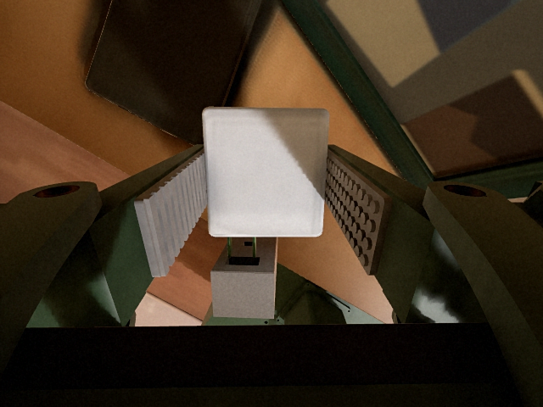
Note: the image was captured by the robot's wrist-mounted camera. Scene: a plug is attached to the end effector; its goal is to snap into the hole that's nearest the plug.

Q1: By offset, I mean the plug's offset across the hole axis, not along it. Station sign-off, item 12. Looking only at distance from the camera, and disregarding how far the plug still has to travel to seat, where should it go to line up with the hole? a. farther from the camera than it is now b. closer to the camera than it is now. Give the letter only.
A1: b

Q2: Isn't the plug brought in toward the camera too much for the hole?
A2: No
